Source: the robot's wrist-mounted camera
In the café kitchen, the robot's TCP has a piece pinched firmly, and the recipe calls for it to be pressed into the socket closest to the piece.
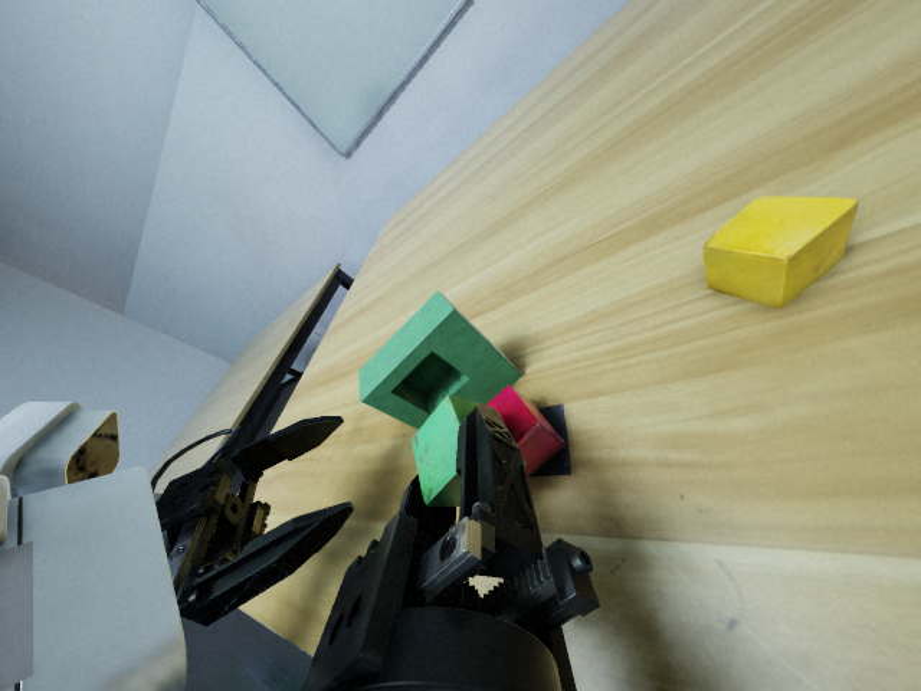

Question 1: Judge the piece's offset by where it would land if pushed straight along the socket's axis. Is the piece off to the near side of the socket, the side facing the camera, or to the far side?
near
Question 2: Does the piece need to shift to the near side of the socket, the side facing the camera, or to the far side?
far
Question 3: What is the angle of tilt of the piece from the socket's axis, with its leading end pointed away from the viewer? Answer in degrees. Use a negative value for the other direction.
-4
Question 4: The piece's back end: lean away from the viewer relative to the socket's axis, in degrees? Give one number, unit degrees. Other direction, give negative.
4
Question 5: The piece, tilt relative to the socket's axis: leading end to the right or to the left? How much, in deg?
right, 2 deg
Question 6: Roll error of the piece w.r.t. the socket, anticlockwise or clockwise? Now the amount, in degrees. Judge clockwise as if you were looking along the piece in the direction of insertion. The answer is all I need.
anticlockwise, 13 deg
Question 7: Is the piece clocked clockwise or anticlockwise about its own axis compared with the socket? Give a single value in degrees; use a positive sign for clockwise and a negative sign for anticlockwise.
-13
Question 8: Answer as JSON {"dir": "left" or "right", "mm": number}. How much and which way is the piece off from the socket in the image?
{"dir": "right", "mm": 4.1}
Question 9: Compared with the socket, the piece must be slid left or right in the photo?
Left
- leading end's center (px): x=454, y=423
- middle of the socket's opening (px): x=431, y=385
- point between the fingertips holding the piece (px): x=461, y=437
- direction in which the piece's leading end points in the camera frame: [-0.32, -0.56, 0.76]
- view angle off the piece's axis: 54 deg
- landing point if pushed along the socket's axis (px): x=434, y=377
